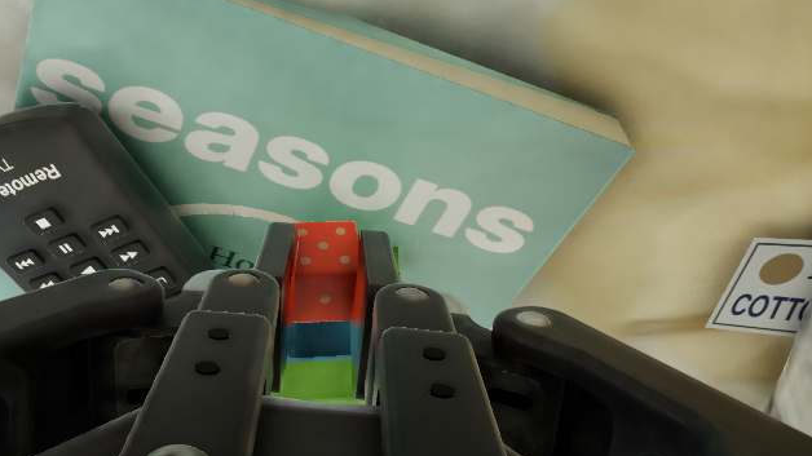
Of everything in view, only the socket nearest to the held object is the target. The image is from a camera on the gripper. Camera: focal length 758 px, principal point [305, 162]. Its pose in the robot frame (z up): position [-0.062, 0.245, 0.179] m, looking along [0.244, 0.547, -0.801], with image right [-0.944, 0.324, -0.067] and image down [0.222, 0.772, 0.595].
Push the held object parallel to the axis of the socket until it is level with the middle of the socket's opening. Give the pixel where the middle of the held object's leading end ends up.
[332, 332]
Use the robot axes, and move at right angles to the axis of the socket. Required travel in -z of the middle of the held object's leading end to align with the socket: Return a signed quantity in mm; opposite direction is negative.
2.8
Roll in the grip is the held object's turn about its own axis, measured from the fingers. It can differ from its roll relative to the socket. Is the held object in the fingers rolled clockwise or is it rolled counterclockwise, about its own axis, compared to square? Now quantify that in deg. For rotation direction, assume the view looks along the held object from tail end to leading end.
counterclockwise, 9.2 degrees
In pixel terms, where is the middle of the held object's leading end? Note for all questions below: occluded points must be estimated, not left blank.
[319, 295]
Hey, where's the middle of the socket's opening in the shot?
[324, 321]
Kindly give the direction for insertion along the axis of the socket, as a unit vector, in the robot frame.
[0.16, 0.95, -0.28]
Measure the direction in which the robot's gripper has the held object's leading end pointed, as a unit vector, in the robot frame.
[0.36, 0.93, -0.04]
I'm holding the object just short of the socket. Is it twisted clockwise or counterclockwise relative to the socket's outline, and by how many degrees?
Counterclockwise, 6.6 degrees.
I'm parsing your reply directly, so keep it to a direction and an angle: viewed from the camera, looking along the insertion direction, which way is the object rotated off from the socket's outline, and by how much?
counterclockwise 6.6°
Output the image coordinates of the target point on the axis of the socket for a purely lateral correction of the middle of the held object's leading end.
[311, 284]
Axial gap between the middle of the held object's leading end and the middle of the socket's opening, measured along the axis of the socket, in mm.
19.6 mm
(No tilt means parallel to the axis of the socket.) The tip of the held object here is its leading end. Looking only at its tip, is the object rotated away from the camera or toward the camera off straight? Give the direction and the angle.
Toward the camera, 9.5°
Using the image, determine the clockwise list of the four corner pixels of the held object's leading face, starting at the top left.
[282, 270], [349, 268], [359, 322], [286, 325]
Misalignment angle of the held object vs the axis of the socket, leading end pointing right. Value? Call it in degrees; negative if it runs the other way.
-15.5
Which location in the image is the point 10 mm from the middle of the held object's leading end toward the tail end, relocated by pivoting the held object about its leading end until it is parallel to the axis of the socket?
[312, 274]
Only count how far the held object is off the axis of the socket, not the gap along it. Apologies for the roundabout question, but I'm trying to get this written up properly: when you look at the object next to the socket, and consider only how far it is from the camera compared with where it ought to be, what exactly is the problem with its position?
It's too close to the camera
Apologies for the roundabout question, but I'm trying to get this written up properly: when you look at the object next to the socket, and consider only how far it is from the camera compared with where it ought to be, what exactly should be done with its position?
Move it farther from the camera
